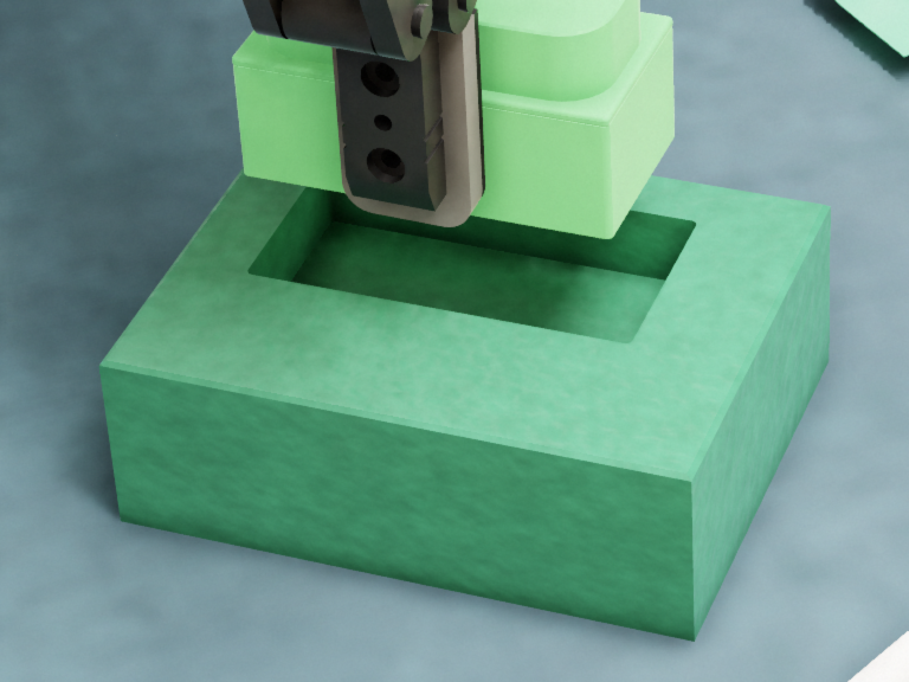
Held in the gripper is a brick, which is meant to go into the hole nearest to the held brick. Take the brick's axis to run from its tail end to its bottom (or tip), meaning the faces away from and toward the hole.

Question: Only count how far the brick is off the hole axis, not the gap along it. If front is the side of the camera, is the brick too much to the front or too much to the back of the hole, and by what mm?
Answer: Too much to the back, 2.6 mm.

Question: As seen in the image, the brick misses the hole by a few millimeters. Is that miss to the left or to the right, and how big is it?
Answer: To the left, 1.2 mm

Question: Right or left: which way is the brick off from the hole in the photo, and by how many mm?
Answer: Left, 1.2 mm
